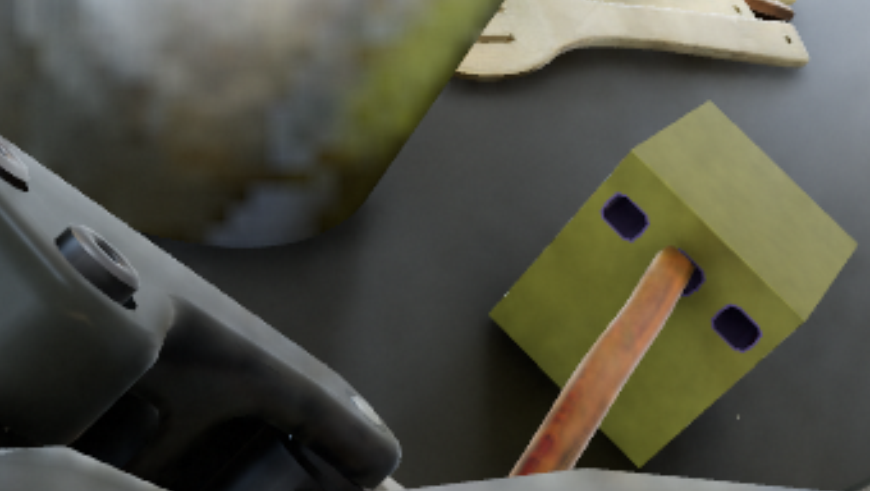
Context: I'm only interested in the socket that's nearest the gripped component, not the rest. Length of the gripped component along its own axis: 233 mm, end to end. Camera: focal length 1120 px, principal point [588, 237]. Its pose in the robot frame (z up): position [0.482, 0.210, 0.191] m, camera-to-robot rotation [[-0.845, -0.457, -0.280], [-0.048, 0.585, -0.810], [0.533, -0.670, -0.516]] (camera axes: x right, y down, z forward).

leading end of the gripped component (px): [675, 261]
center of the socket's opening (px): [680, 272]
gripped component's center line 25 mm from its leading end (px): [648, 303]
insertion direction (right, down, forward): [0.42, -0.32, 0.85]
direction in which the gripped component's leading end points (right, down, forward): [0.32, -0.36, 0.88]
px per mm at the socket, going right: 3.8
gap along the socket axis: 1 mm
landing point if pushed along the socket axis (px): [676, 260]

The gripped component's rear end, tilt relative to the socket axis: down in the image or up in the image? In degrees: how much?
2° down

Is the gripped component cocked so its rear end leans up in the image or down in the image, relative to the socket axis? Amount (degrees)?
2° down

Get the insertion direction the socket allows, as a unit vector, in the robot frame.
[-0.45, -0.89, 0.00]

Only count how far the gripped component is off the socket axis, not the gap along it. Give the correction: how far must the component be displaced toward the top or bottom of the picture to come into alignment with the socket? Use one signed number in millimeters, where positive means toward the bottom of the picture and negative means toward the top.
+3 mm

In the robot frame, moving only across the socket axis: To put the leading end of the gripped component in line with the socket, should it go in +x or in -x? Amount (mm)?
2 mm -x

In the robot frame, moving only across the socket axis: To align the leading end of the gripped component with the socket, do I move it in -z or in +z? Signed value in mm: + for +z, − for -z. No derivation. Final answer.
-2

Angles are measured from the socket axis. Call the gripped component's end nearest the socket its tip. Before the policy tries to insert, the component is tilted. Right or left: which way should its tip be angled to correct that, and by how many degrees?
Right, 7 degrees

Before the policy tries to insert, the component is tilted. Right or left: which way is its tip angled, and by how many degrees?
Left, 7 degrees

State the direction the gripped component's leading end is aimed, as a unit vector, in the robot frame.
[-0.35, -0.94, -0.04]

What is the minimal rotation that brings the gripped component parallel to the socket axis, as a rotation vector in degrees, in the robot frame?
[-2, 1, -7]
